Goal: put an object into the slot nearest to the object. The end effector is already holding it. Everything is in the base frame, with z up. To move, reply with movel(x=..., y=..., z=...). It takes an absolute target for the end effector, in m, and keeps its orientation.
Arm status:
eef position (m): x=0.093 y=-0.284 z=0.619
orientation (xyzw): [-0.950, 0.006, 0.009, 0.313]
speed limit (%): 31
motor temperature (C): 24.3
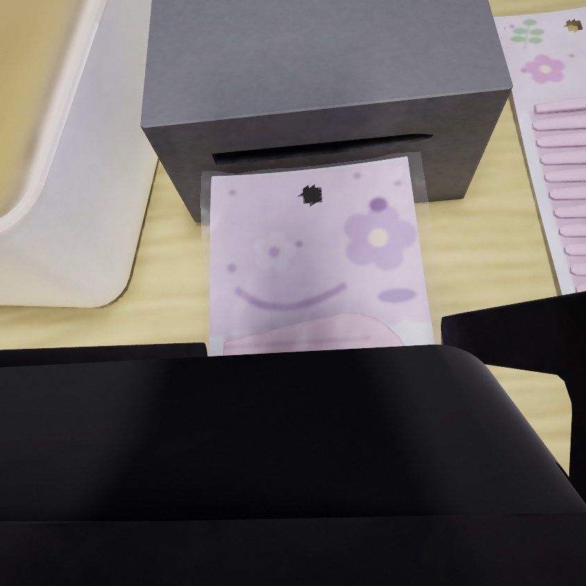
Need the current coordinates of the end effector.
x=0.093 y=-0.284 z=0.619
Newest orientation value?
[-0.950, 0.006, 0.009, 0.313]
